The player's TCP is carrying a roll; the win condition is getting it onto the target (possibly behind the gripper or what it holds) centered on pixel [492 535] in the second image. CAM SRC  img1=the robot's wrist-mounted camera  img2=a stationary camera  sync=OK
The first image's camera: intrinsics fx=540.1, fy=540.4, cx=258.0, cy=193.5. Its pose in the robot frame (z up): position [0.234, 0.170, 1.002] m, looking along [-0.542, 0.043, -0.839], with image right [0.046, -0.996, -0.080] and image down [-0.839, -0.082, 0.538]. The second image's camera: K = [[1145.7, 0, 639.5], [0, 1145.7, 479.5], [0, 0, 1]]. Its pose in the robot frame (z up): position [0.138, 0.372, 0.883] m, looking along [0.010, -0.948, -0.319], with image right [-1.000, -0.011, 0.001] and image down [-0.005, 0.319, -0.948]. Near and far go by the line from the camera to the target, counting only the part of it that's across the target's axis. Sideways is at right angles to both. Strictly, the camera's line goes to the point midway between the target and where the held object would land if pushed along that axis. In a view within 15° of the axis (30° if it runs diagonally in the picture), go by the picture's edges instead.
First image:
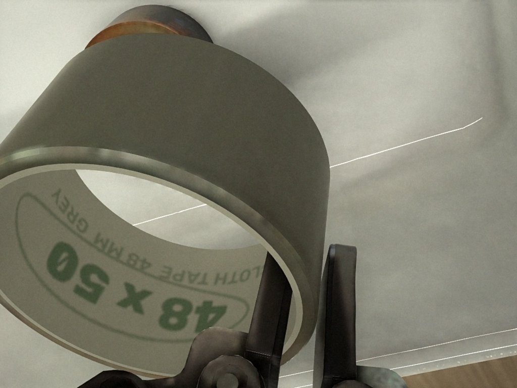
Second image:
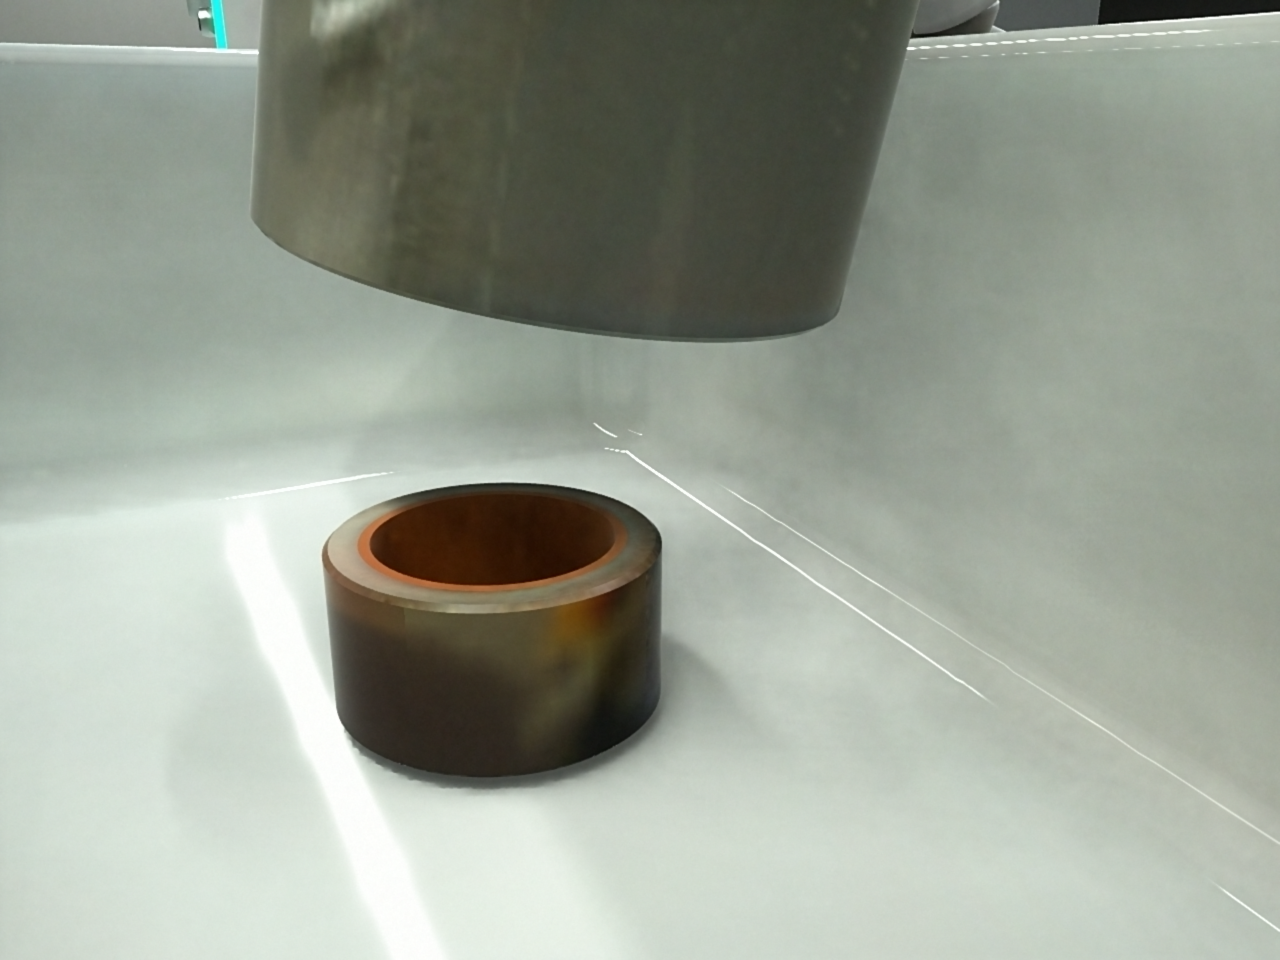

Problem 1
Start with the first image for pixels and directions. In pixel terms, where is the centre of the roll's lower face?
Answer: x=187, y=164
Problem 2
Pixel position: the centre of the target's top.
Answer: x=142, y=89
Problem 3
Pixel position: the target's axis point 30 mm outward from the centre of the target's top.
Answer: x=117, y=125
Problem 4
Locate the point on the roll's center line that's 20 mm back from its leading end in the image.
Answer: x=169, y=210
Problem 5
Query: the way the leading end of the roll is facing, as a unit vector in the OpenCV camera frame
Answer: [0.16, -0.68, 0.72]
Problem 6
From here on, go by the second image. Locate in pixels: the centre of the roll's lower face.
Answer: x=556, y=251
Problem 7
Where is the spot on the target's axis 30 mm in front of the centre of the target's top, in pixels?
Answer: x=483, y=324
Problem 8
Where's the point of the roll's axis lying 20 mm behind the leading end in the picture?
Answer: x=578, y=113
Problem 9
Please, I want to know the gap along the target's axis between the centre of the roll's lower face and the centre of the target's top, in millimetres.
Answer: 36.7
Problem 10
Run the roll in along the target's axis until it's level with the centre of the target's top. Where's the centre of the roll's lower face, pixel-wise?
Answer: x=561, y=483
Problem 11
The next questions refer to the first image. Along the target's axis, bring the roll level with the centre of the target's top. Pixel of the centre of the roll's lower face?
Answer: x=206, y=114
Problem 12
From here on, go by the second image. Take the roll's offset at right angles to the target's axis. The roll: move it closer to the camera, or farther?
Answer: Closer
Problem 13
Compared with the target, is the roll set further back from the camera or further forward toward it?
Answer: Further back
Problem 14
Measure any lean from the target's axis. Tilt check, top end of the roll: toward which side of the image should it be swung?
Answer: Left
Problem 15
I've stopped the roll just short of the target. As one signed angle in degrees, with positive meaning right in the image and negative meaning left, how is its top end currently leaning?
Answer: 10°
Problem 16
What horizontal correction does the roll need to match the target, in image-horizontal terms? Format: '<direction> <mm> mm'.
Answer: left 10.5 mm
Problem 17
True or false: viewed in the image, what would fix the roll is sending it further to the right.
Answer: False
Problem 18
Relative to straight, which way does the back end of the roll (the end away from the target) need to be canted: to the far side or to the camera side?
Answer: Far side
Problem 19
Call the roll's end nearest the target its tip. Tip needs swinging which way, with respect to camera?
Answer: Toward the camera.
